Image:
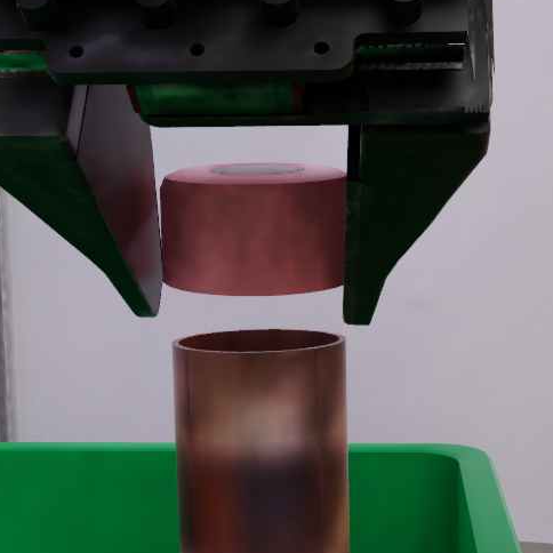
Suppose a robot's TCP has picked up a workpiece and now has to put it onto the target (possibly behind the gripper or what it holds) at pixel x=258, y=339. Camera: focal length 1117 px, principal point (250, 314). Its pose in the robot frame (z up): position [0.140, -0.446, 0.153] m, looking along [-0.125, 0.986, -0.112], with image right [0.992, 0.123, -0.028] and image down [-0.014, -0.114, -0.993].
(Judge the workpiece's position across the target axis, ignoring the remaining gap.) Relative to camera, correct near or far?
Far
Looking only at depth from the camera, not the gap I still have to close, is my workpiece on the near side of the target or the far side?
It's on the near side.
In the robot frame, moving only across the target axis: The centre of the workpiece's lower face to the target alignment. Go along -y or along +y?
+y
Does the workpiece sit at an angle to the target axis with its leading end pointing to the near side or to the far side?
far side
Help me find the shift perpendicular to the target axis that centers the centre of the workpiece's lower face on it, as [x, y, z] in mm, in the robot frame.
[-0.6, 3.4, 0.0]
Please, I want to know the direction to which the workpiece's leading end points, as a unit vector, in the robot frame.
[-0.02, 0.10, -0.99]
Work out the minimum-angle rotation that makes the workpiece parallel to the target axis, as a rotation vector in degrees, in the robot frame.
[-6, -1, 0]
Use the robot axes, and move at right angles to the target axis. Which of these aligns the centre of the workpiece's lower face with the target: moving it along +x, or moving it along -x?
-x
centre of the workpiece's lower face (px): (258, 277)
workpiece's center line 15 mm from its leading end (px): (257, 213)
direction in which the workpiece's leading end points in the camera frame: [0.02, 0.98, 0.22]
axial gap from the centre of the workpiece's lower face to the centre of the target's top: 15.2 mm
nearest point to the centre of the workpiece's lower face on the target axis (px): (257, 276)
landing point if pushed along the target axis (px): (259, 341)
